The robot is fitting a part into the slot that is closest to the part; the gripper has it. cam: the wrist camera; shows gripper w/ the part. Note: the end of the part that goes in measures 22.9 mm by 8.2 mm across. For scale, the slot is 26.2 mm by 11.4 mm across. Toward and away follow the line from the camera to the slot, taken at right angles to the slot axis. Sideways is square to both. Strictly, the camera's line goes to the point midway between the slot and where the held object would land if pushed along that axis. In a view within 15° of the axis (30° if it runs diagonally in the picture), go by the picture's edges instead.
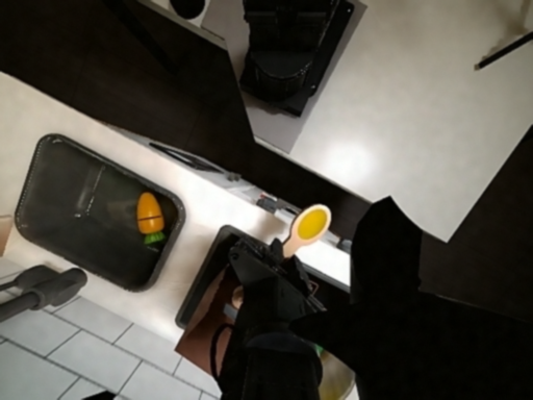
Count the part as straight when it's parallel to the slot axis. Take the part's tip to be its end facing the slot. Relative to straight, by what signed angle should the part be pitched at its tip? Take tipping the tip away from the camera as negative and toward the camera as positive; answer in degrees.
-5°
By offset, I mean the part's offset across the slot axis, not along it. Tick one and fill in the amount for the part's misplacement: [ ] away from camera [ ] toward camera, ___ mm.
Away from camera, 8.9 mm
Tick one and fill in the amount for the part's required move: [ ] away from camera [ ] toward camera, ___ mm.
Toward camera, 8.9 mm
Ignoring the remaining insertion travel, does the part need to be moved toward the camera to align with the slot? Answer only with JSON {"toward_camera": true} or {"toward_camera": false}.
{"toward_camera": true}
